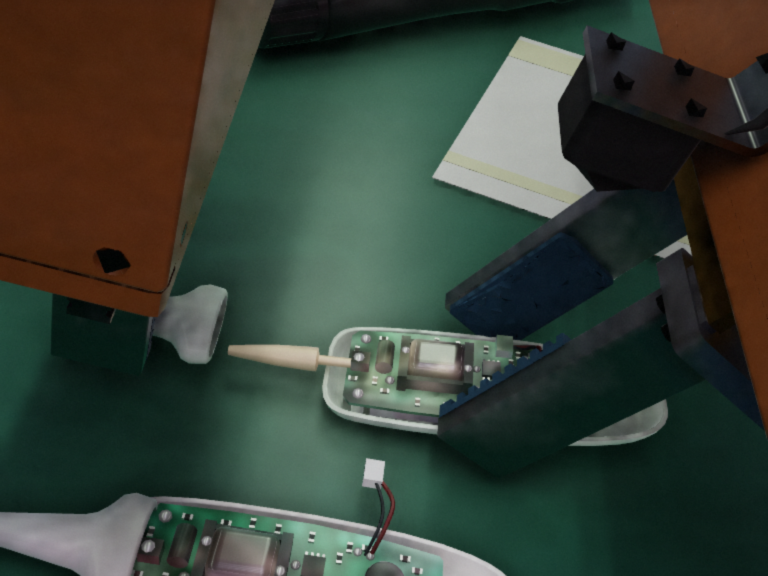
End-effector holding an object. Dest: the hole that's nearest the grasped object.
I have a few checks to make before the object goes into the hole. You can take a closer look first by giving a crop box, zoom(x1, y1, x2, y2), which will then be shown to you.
zoom(140, 270, 330, 460)
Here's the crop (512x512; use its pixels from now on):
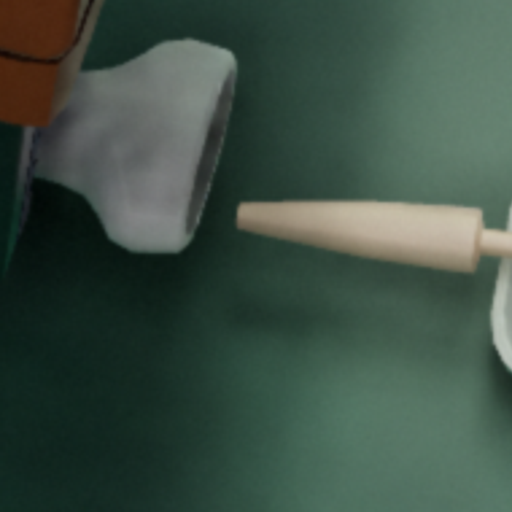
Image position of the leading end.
(239, 215)
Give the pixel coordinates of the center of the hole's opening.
(209, 150)
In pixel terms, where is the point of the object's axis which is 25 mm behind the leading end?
(482, 241)
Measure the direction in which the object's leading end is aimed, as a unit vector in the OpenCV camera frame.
[-0.99, -0.10, 0.03]
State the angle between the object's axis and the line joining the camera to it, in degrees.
79°
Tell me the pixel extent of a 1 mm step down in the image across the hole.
9.7
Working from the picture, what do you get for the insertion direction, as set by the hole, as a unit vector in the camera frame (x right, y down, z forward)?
[-0.99, -0.16, -0.03]
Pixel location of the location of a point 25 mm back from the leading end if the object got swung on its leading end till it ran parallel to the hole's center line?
(481, 255)
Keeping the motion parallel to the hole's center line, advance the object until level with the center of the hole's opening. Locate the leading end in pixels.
(196, 208)
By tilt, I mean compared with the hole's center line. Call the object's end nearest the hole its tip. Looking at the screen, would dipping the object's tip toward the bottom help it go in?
No
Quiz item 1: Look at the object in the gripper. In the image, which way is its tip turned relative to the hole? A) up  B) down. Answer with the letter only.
B
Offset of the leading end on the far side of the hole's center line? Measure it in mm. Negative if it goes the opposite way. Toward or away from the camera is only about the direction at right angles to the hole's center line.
-1.6
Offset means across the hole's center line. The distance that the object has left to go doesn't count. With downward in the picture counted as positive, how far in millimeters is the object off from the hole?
+6.1 mm
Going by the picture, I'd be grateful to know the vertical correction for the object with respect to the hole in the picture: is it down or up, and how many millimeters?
Up, 6.1 mm
